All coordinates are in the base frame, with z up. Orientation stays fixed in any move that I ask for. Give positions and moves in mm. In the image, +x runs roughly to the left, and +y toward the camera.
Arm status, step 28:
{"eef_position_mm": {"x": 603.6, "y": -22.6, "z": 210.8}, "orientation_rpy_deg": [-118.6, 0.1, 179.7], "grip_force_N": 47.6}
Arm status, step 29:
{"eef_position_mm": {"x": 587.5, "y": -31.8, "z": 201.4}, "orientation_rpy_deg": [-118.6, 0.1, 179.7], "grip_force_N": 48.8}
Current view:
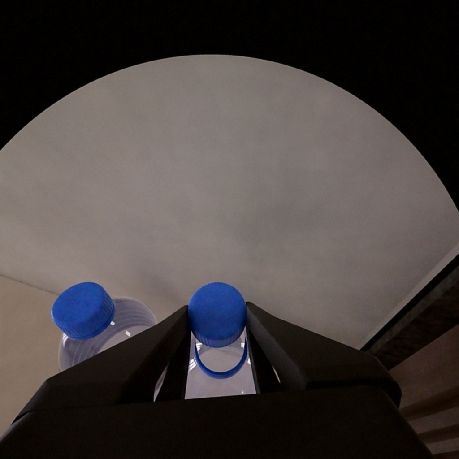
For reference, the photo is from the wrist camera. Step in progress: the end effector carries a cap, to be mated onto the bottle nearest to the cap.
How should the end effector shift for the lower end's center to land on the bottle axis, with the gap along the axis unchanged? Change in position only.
{"x": -0.8, "y": 7.6, "z": 0.0}
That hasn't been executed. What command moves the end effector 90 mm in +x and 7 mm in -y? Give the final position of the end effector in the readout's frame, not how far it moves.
{"x": 677.5, "y": -38.8, "z": 201.4}
